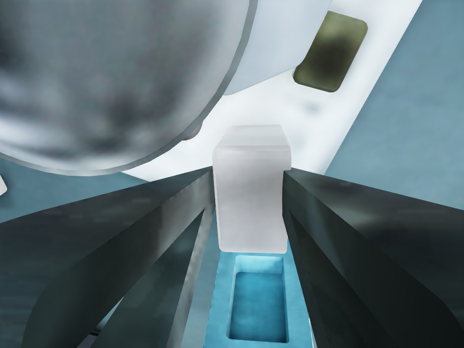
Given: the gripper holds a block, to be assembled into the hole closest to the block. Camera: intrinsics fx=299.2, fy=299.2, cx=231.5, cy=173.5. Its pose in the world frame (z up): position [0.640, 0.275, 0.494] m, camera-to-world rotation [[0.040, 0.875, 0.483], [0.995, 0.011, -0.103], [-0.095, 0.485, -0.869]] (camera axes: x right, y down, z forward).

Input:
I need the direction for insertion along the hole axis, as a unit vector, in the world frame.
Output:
[1.00, 0.00, 0.00]
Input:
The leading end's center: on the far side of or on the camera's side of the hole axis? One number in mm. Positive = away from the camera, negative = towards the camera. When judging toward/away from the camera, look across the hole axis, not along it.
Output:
0.4
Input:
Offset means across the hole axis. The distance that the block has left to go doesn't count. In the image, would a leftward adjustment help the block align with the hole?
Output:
No
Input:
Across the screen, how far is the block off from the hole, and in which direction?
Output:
1.8 mm to the left
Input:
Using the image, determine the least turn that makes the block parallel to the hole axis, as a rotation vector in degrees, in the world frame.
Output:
[0, 6, 0]
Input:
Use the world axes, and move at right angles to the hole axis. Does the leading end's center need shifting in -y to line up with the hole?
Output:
No
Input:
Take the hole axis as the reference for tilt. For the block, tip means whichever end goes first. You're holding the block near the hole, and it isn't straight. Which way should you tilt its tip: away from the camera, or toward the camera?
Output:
away
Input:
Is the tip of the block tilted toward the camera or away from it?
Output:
toward
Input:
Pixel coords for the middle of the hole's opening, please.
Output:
(258, 292)
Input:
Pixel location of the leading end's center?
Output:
(253, 223)
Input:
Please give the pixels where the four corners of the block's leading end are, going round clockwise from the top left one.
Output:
(230, 199), (279, 199), (286, 257), (219, 255)
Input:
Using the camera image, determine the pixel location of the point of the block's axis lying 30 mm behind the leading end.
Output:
(253, 149)
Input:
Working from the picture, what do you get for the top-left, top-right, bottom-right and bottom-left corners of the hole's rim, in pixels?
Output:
(235, 255), (283, 256), (289, 343), (225, 338)
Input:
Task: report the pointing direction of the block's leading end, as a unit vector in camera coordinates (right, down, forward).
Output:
[0.04, 0.92, 0.39]
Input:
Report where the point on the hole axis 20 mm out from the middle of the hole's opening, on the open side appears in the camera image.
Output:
(258, 259)
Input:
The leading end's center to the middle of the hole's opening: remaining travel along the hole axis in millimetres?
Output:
38.3 mm
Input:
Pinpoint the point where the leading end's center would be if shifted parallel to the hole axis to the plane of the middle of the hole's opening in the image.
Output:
(254, 291)
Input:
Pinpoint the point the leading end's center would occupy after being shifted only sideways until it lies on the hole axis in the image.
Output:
(258, 224)
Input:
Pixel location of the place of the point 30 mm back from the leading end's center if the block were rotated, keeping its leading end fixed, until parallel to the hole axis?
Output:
(253, 152)
